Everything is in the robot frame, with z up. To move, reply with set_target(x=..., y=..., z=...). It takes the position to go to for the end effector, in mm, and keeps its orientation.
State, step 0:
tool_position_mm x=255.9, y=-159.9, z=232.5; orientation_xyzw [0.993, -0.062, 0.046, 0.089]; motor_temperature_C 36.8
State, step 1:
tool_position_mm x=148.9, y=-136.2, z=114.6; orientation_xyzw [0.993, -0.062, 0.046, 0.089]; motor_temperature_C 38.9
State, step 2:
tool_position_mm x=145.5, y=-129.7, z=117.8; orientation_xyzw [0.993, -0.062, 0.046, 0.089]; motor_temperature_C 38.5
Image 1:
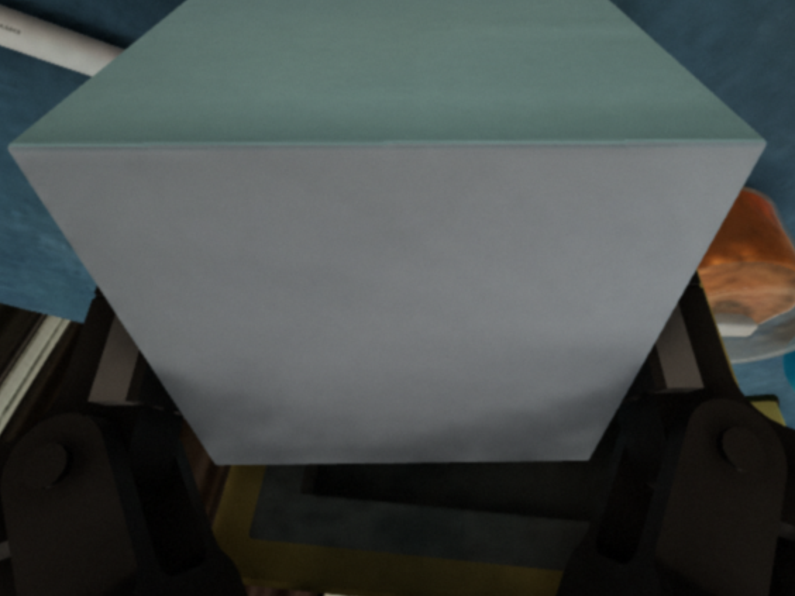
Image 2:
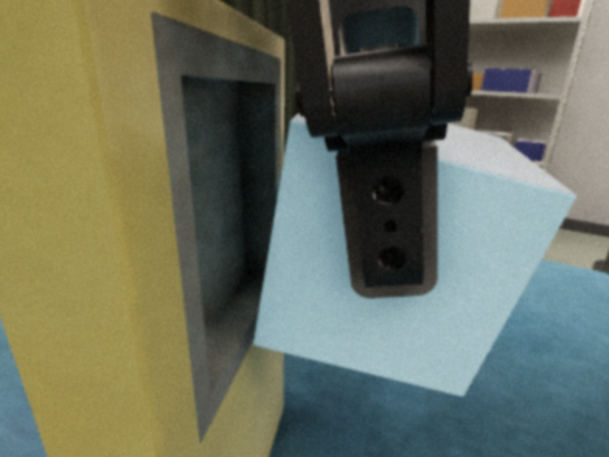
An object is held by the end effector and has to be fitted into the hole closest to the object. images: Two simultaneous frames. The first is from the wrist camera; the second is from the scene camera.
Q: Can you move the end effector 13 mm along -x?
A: set_target(x=132.5, y=-129.7, z=117.8)
